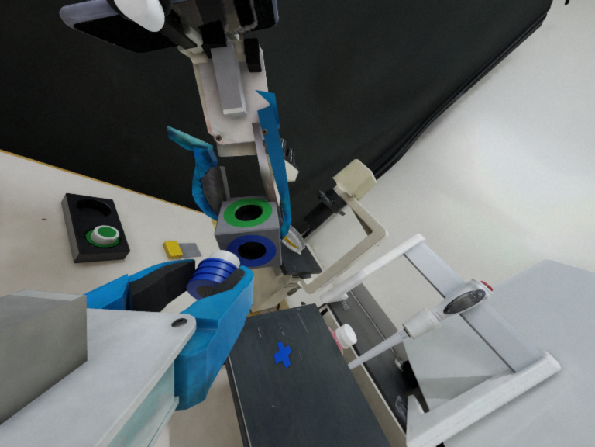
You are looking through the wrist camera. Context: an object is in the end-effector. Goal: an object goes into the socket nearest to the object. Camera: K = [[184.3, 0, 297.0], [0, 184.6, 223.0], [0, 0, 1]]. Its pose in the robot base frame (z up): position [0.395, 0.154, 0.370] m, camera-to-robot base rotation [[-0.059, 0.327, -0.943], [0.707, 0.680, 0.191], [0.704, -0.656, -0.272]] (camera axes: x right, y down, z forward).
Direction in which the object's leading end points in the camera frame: [0.05, -0.62, 0.78]
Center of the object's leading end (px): x=225, y=259
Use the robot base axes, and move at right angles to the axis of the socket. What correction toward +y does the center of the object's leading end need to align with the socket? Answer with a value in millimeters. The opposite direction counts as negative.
24.7
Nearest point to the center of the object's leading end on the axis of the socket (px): x=251, y=263
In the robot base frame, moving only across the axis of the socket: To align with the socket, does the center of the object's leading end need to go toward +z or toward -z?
+z
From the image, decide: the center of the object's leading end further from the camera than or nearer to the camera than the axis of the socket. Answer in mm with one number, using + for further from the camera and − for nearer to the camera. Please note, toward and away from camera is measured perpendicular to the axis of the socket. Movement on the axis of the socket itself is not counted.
-5.6
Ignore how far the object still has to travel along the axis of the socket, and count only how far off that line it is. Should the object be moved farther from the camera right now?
Yes
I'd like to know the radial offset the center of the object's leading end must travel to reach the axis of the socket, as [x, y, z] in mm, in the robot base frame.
[-10.3, 24.7, 10.7]
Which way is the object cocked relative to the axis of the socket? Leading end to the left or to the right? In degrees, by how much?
13° right
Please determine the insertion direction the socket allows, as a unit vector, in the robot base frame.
[-0.90, -0.42, 0.11]
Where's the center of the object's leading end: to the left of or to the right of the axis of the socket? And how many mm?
28.3 mm left
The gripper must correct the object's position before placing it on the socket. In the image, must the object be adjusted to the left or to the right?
To the right
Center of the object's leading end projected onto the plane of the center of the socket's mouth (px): x=227, y=248
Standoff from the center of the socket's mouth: 16.9 mm
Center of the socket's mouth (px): x=252, y=252
